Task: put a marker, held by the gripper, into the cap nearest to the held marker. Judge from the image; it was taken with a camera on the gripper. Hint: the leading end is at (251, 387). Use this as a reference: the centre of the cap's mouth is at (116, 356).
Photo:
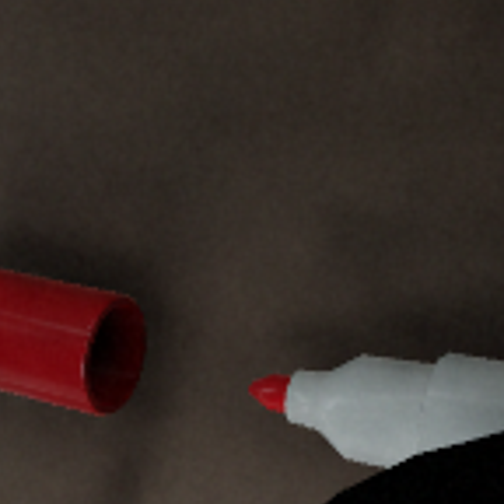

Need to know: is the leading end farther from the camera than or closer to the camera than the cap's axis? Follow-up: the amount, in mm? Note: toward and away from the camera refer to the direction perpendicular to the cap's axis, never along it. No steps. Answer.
4 mm closer
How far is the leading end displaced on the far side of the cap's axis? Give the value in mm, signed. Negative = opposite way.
-4
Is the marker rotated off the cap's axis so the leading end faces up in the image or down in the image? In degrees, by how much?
1 deg down
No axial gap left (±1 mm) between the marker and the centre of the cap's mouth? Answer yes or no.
no
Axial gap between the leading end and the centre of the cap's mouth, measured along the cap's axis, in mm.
22 mm
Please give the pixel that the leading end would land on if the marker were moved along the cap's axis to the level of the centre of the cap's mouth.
(102, 354)
